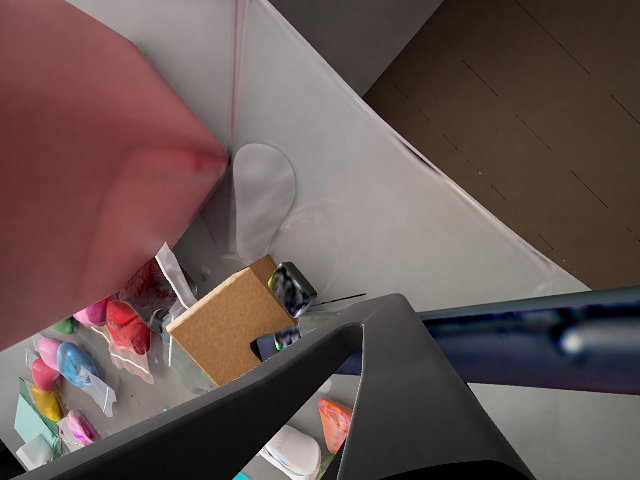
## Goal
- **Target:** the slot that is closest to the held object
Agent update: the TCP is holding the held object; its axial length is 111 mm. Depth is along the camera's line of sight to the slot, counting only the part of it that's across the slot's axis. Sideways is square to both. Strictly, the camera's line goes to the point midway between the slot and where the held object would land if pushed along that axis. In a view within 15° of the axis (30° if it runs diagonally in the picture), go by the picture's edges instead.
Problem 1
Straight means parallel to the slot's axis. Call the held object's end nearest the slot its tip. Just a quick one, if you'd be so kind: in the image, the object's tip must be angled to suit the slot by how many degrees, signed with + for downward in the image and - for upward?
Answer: -10°

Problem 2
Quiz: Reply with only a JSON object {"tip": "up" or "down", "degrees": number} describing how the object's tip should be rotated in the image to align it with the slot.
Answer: {"tip": "up", "degrees": 10}

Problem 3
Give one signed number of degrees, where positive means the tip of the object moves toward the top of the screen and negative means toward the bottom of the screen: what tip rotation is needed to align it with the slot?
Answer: 10

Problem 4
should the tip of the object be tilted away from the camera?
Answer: yes

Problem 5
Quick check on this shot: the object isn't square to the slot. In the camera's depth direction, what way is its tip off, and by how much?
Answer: Toward the camera, 6°
